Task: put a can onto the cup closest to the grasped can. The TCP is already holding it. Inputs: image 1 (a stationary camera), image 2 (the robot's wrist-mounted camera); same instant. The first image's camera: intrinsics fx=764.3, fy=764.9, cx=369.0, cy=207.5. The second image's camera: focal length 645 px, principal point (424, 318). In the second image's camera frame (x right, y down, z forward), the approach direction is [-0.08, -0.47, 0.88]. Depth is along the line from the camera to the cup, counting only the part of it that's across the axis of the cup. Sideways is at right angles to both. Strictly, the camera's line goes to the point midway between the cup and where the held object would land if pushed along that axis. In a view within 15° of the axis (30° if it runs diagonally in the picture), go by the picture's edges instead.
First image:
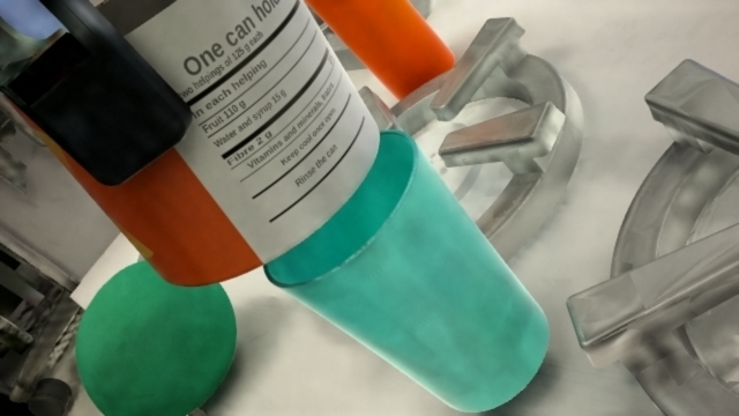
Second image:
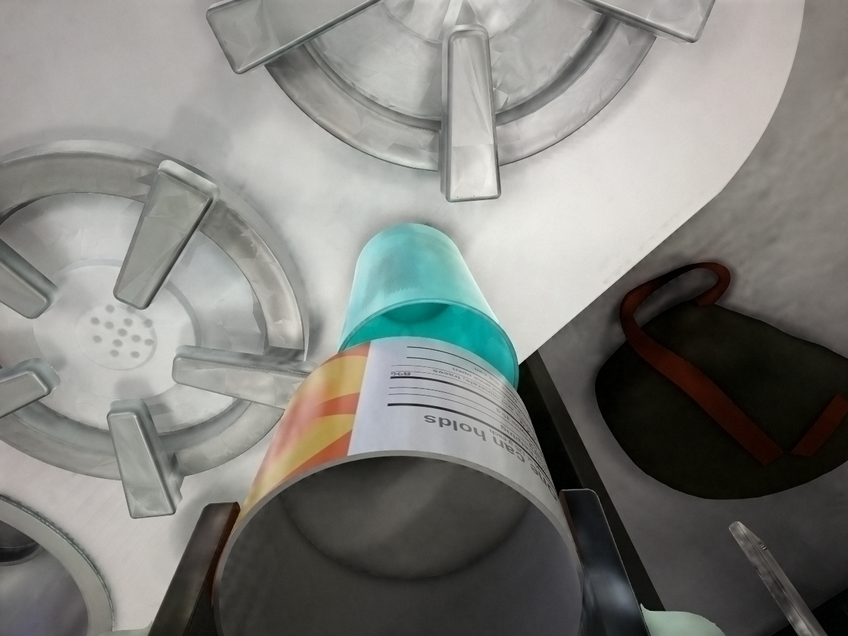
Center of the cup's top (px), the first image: (335, 204)
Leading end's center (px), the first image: (267, 194)
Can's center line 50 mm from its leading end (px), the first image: (144, 23)
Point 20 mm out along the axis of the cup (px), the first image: (279, 150)
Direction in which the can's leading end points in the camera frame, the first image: [0.47, 0.74, 0.48]
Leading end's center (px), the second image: (406, 454)
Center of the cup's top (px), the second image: (426, 383)
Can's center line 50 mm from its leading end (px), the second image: (401, 596)
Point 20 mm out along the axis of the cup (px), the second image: (433, 432)
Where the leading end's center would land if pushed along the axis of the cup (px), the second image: (404, 431)
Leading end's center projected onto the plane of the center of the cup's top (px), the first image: (293, 218)
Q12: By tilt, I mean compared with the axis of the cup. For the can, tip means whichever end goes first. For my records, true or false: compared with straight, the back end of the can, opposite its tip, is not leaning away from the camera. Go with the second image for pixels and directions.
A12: True
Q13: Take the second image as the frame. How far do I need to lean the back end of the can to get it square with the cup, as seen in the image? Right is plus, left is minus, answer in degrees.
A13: 3°
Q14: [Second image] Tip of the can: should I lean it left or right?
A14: Left.
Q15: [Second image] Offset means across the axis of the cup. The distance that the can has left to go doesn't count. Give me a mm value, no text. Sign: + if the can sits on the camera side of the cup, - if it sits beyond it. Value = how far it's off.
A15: -14.2
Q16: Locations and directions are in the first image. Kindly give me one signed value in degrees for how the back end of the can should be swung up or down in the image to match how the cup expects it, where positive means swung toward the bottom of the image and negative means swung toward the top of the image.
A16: +11°
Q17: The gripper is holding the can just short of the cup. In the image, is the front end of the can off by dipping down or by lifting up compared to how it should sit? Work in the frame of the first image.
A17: down
